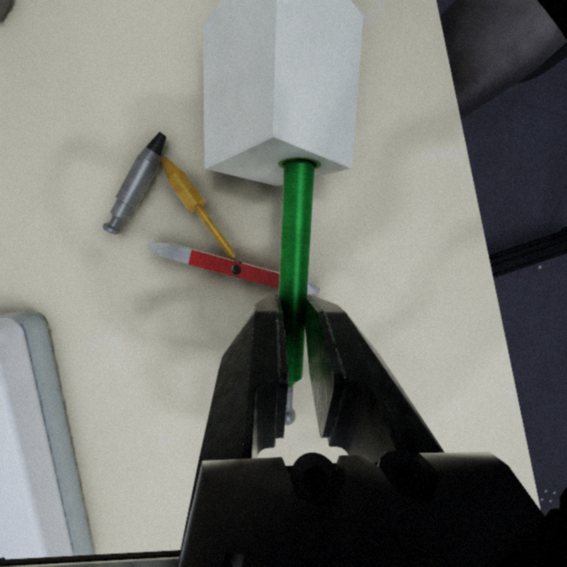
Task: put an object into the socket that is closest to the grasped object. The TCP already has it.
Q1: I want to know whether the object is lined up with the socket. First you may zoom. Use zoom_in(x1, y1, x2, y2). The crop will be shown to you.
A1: zoom_in(220, 110, 380, 270)
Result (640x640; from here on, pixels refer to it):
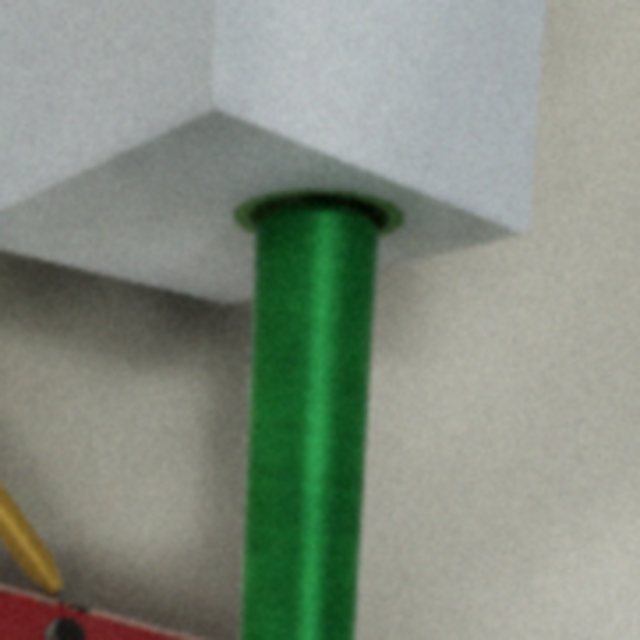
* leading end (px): (317, 221)
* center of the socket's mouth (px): (318, 219)
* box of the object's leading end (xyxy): [255, 199, 378, 240]
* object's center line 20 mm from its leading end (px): (307, 431)
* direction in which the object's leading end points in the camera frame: [0.04, -0.99, -0.14]
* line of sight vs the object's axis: 72 degrees
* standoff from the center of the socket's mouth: 1.0 mm
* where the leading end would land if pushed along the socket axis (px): (317, 210)

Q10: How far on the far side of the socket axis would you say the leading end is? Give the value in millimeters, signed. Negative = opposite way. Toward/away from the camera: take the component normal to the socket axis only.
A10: -2.6

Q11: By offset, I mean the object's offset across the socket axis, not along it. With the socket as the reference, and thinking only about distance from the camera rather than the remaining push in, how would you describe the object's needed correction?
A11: Further from the camera
